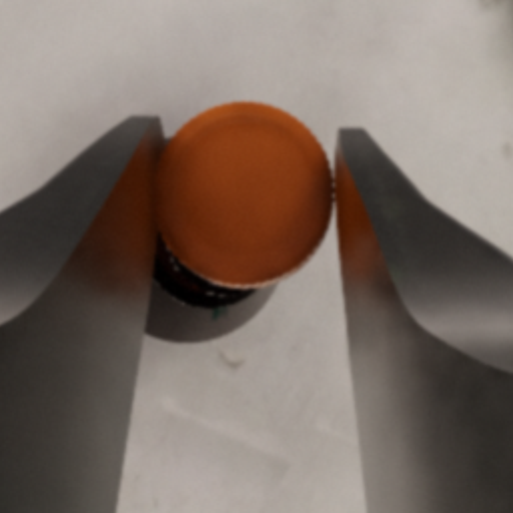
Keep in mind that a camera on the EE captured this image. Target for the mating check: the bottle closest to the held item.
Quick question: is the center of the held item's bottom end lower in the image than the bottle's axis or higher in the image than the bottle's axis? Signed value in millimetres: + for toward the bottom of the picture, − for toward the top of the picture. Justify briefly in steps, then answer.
Leading end at [247, 199], bottle at [229, 229]
Gap along the axis ≈ 18.6 mm
Pushed straight on, it lands at [221, 206]
Its miss has a component of 22.9 px toward the top of the picture
Scale that way ≈ 5.43 px/mm
Offset = 22.9 / 5.43 = 4.2 mm
Answer: -4.2
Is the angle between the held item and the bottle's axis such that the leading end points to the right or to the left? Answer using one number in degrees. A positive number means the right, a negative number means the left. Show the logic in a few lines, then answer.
Leading end at [247, 199]
10 mm back along its center line: [244, 194]
If it were straight, that would be at [262, 195]
The difference has a component of 17.6 px to the left
At about 6.01 px/mm, that's 17.6 / 6.01 = 2.9 mm
Its tail end leans asin(2.9 / 10) = 17° that way, so its leading end points to the right
Answer: 17
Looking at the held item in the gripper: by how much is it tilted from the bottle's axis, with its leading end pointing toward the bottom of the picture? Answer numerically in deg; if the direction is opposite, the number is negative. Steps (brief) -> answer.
Leading end at [247, 199]
10 mm back along its center line: [244, 194]
If it were straight, that would be at [262, 195]
The difference has a component of 1.0 px toward the top of the picture
At about 6.34 px/mm, that's 1.0 / 6.34 = 0.2 mm
Its tail end leans asin(0.2 / 10) = 1° that way, so its leading end points toward the bottom of the picture
Answer: 1
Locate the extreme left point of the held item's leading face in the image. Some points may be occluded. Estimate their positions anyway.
[161, 200]
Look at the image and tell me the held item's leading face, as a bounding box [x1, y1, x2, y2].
[161, 115, 332, 288]
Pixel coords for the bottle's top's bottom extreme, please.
[228, 296]
